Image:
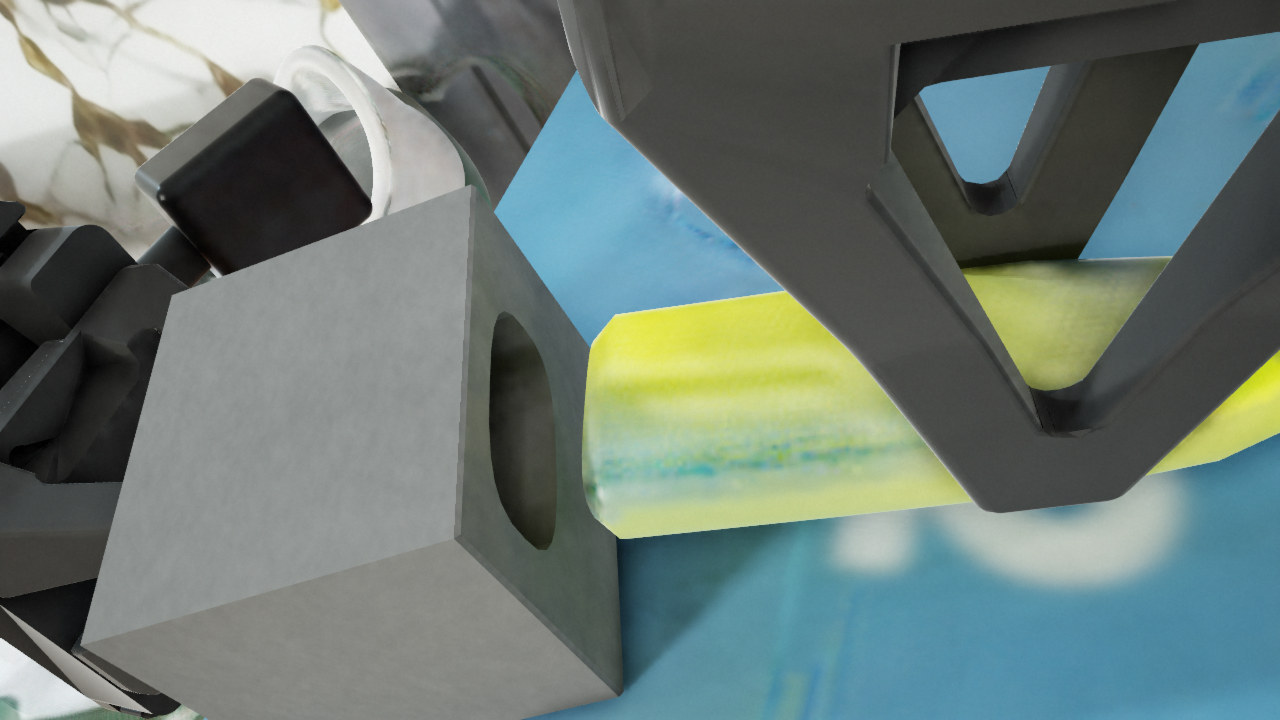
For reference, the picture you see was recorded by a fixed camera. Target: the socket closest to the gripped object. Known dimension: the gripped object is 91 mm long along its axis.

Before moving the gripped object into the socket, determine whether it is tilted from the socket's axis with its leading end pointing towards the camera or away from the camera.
towards
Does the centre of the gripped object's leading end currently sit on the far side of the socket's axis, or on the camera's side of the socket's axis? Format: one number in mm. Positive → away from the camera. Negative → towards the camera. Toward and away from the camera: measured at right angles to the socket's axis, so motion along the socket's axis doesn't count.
-2.1
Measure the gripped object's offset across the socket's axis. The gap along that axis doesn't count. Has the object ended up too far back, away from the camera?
No
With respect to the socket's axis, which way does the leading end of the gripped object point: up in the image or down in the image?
up
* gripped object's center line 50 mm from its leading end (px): x=1047, y=375
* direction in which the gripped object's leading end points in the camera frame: [-0.97, 0.12, 0.20]
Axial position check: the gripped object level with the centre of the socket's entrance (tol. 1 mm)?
no
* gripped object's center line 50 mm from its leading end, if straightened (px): x=1032, y=294
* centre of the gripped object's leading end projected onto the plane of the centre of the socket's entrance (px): x=524, y=448
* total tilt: 11 deg
